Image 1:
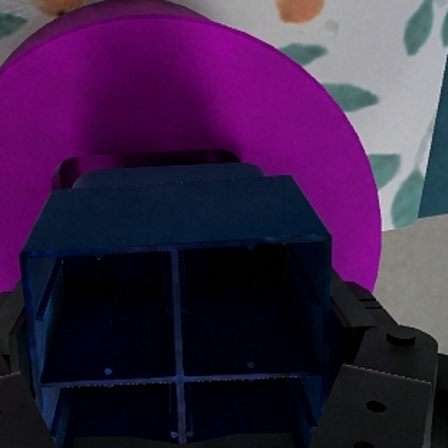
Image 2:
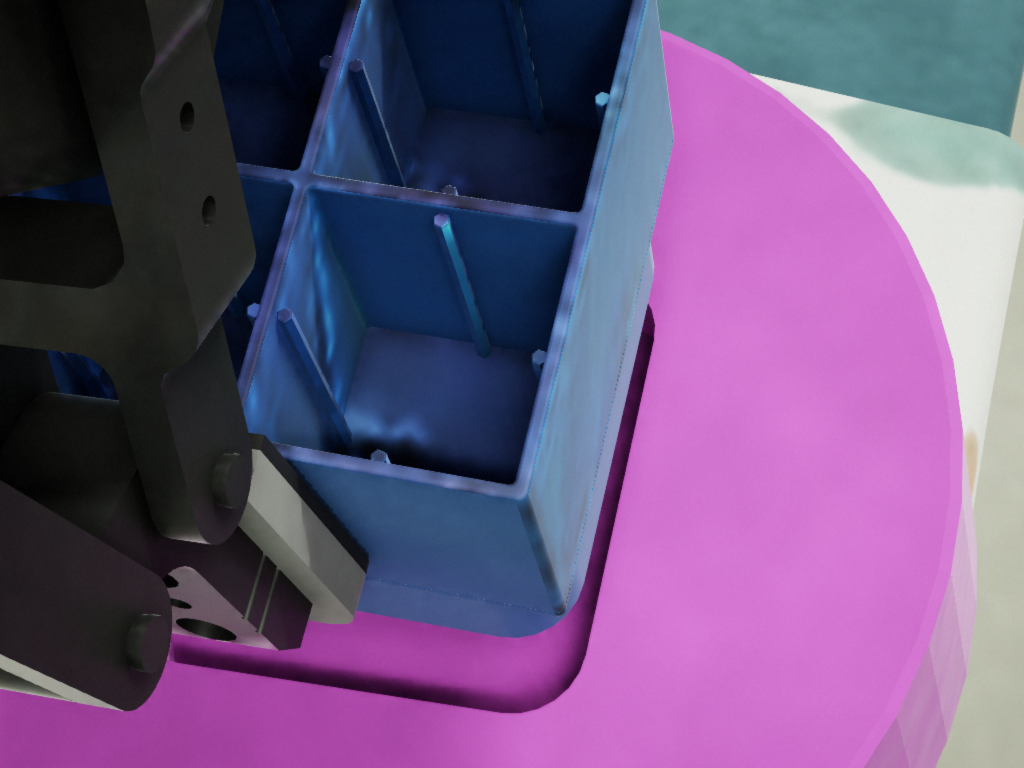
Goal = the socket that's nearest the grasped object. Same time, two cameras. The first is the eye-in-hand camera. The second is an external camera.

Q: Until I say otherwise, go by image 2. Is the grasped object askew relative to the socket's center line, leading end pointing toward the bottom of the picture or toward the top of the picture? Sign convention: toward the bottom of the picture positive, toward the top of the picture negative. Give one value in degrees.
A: -1
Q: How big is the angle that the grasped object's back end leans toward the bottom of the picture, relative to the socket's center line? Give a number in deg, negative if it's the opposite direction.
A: 1
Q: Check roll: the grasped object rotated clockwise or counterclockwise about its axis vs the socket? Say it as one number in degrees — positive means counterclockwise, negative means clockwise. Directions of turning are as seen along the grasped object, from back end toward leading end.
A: -1
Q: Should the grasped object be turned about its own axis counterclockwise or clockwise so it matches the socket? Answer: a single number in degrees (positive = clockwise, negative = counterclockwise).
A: -1
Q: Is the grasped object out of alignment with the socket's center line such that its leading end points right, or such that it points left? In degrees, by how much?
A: 5 degrees left
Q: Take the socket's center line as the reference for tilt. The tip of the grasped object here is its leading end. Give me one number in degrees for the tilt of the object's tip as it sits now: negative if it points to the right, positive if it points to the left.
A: +5°
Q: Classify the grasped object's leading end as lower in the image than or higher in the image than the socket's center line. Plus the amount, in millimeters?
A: 6.2 mm higher
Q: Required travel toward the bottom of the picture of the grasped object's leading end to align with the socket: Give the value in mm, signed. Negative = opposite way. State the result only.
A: 6.2
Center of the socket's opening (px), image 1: [152, 246]
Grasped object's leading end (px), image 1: [173, 257]
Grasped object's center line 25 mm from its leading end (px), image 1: [175, 302]
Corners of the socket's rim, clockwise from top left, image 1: [48, 158], [244, 146], [251, 331], [65, 339]
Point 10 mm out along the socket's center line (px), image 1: [151, 258]
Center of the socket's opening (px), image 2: [393, 465]
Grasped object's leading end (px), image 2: [394, 392]
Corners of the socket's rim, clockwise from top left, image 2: [239, 239], [666, 280], [571, 723], [115, 653]
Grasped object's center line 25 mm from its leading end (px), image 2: [356, 304]
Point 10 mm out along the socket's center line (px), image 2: [372, 433]
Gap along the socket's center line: 8.2 mm
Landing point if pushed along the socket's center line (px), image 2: [410, 419]
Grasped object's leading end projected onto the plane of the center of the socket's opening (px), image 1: [173, 247]
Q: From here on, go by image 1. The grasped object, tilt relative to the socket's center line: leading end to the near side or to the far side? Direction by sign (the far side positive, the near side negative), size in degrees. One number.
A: -6
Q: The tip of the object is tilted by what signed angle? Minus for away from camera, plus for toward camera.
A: +6°
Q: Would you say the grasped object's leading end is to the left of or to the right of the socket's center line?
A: Right
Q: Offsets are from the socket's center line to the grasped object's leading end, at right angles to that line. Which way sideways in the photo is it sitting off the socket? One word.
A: right
